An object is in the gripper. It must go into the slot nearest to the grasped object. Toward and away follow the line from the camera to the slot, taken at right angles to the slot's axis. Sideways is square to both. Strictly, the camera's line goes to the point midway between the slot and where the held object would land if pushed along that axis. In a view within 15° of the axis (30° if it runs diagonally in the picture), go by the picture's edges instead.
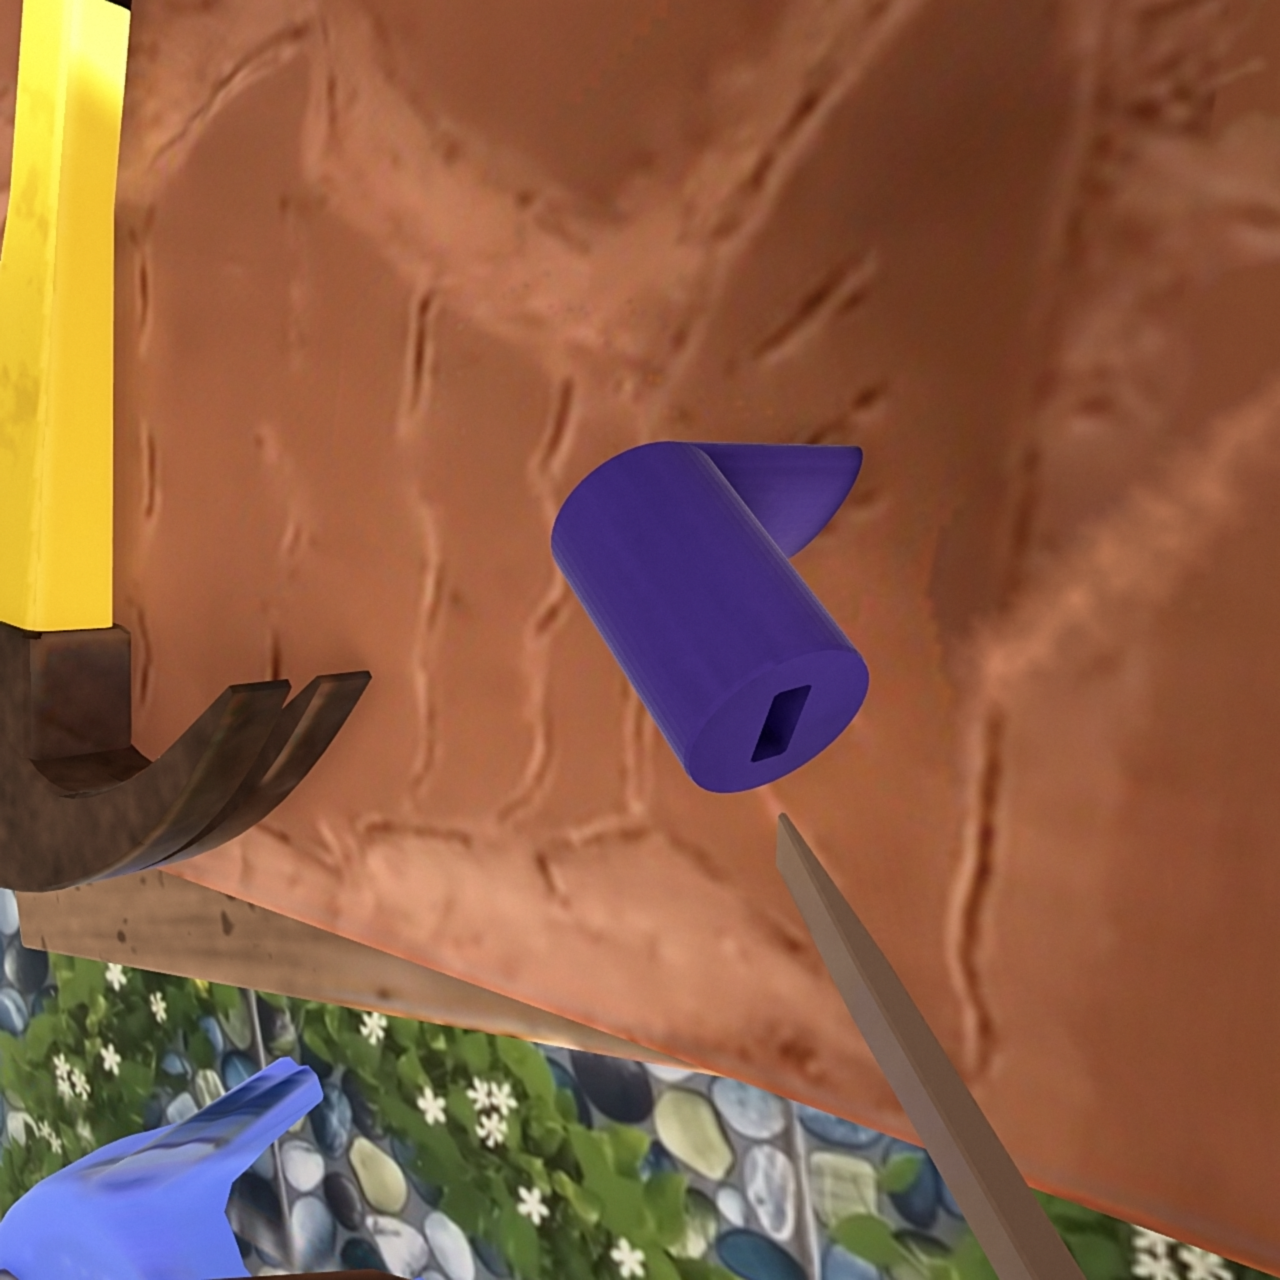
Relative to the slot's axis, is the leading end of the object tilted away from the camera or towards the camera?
Away
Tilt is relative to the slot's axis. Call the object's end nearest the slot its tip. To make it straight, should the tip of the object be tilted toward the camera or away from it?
The tip should be tilted 4° toward the camera.
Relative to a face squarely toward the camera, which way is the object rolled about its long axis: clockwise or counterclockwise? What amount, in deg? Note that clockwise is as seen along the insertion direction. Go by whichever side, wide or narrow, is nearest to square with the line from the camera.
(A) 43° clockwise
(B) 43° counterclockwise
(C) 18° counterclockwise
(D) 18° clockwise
D
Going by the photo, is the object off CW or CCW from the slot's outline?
It's off 13° CCW.
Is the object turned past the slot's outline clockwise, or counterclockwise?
counterclockwise
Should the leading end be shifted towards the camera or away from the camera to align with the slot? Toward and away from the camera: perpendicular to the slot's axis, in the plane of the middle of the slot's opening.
Towards
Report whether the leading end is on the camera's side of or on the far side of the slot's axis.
Far side
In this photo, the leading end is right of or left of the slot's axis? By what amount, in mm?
Left, 5.4 mm
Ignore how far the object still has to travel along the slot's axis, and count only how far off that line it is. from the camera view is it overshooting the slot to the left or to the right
to the left
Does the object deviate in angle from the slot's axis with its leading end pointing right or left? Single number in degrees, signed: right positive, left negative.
2
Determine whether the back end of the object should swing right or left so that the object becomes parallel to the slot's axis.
Right
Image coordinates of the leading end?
(780, 839)
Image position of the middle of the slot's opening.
(780, 724)
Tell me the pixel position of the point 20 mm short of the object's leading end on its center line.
(901, 1043)
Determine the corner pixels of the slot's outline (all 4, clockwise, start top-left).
(775, 693), (813, 683), (785, 753), (749, 764)
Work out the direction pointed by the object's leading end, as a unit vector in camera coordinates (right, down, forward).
[-0.39, -0.67, 0.63]
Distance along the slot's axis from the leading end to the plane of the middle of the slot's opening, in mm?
7.3 mm
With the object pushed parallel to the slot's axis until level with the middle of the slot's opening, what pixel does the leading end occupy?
(738, 774)
